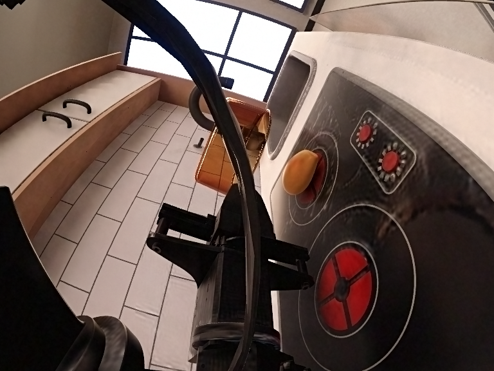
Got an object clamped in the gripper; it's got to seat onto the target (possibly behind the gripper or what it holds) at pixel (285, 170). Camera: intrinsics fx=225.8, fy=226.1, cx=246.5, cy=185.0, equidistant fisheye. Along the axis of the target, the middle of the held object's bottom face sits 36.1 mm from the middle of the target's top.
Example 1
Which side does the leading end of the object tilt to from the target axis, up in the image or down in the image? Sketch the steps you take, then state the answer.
Leading end at (250, 154)
30 mm back along its center line: (218, 141)
If it were straight, that would be at (217, 144)
The difference has a component of 2.9 px up in the image
At about 1.16 px/mm, that's 2.9 / 1.16 = 2.5 mm
Its tail end leans asin(2.5 / 30) = 5° that way, so its leading end points down in the image
Answer: Down
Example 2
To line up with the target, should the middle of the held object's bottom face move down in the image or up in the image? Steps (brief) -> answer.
Leading end at (250, 154), target at (285, 170)
Gap along the axis ≈ 36.1 mm
Pushed straight on, it lands at (287, 165)
Its miss has a component of 5.1 px up in the image
Scale that way ≈ 1.09 px/mm
Offset = 5.1 / 1.09 = 4.7 mm
Answer: Down
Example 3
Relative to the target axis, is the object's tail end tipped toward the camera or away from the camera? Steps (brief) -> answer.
If it were straight, the object would be seen about 81° from end-on
It's seen about 79° from end-on
Its tail end leans 81 - 79 = 2° toward the camera, so its leading end points away from the camera
Answer: Toward
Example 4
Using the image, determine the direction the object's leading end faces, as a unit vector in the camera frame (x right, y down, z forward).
[0.91, 0.34, 0.23]
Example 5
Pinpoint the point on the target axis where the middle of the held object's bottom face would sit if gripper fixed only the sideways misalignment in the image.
(248, 159)
